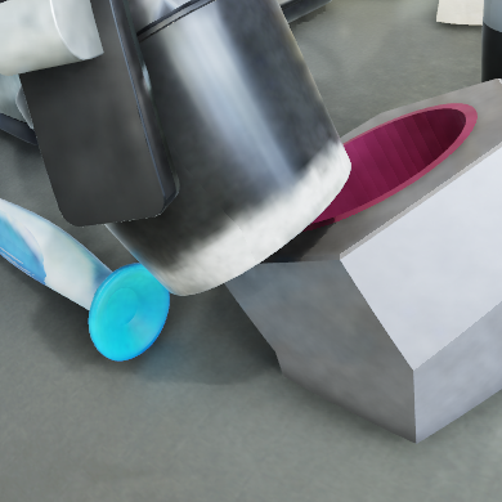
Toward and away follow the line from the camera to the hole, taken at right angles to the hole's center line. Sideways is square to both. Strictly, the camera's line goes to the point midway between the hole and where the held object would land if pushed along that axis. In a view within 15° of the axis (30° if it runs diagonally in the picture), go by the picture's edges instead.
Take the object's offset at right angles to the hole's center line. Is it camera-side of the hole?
Yes.
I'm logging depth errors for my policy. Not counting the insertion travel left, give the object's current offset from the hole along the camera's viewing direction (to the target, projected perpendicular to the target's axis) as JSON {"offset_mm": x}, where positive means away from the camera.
{"offset_mm": -19.8}
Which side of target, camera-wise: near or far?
Near.
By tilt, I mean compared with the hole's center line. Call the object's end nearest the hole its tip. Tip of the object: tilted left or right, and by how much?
Right by 3°
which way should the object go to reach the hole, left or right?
right
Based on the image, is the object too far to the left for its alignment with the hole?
Yes
